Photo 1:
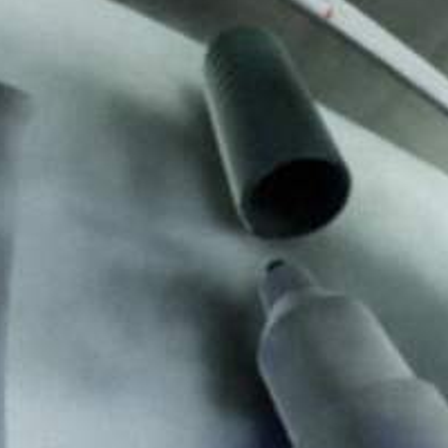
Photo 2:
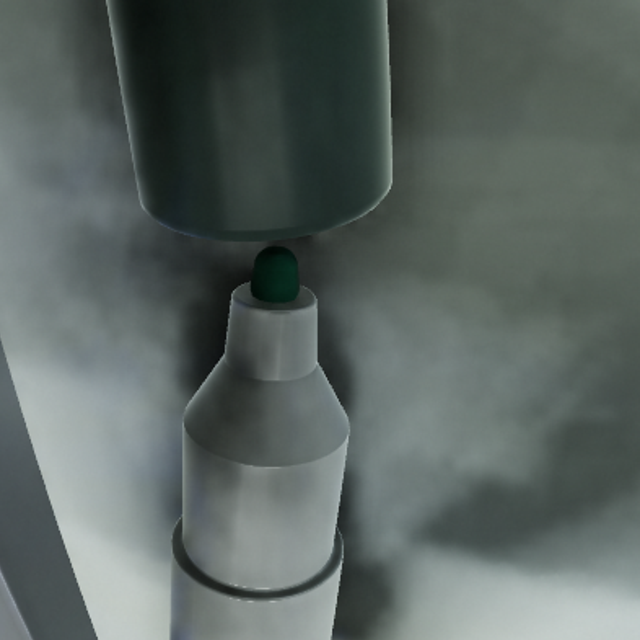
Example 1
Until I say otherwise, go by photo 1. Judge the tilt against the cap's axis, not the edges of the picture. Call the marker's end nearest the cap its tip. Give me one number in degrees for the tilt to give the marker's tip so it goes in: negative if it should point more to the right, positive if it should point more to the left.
-6°

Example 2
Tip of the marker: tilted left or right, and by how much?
Left by 6°

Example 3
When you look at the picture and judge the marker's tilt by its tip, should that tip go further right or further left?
The tip should go further right.

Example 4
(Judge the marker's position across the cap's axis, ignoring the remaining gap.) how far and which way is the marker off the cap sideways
6.4 mm left

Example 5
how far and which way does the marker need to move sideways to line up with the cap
6.4 mm right

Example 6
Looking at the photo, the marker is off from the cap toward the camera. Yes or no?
No

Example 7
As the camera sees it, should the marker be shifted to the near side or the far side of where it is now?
the near side

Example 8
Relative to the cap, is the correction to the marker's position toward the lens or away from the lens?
Toward the lens

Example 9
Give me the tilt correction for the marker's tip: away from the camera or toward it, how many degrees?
Toward the camera, 10°

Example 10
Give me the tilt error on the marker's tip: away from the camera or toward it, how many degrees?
Away from the camera, 10°
